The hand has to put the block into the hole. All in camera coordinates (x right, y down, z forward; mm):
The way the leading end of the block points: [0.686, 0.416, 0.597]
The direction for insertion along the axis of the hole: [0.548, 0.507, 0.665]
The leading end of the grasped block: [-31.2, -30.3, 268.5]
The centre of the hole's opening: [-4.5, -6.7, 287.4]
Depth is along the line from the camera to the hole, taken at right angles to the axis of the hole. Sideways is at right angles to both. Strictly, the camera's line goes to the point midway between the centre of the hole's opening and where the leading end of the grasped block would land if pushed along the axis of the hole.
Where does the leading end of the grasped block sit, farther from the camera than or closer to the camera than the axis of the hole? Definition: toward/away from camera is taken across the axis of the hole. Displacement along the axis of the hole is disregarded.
farther

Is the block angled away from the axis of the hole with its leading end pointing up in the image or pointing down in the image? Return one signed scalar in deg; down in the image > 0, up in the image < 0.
-9.3

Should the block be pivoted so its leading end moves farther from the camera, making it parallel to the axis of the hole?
yes
